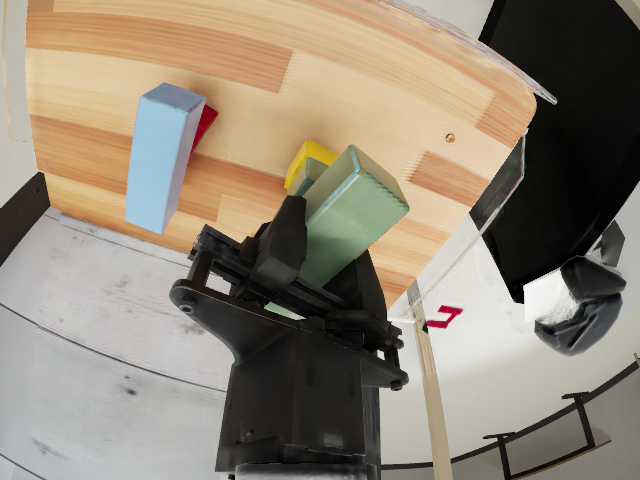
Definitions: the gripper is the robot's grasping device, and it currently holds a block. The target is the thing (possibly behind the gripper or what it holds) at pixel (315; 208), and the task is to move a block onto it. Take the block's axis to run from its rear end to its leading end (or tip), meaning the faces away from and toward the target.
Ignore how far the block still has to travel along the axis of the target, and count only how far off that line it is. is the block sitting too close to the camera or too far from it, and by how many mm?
too close to the camera, 4.4 mm
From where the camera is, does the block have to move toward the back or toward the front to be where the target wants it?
back
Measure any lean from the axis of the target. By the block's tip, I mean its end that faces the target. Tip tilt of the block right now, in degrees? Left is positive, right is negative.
+3°
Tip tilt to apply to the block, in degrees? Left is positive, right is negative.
-3°
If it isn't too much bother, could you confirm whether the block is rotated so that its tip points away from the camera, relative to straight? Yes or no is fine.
Yes
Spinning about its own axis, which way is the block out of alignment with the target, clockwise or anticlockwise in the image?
It's out clockwise.
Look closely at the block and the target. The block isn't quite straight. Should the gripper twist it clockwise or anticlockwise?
anticlockwise
